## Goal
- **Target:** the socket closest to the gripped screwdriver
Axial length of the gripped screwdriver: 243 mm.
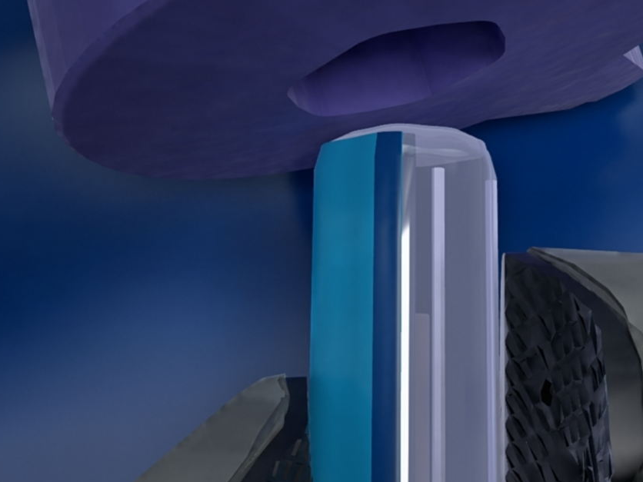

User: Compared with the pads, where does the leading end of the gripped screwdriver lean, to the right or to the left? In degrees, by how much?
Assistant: Right, 3°

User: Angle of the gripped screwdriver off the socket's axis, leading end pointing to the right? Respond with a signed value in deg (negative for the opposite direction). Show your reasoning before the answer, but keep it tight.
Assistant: Leading end at [407, 135]
30 mm back along its center line: [406, 381]
If it were straight, that would be at [476, 372]
The difference has a component of 70.1 px to the left
At about 8.41 px/mm, that's 70.1 / 8.41 = 8.3 mm
Its back end leans asin(8.3 / 30) = 16° that way, so its leading end points to the right
Answer: 16

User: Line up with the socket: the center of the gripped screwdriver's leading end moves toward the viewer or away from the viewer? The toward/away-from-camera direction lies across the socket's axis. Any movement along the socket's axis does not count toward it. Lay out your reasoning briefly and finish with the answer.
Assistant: Leading end at [407, 135], socket at [399, 72]
Gap along the axis ≈ 3.3 mm
Pushed straight in, it lands at [400, 111]
Its miss has a component of 36.6 px away from the viewer
Scale that way ≈ 2.45 px/mm
Offset = 36.6 / 2.45 = 14.9 mm
Answer: Toward
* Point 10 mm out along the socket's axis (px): [425, 159]
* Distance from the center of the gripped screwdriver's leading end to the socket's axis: 14.9 mm
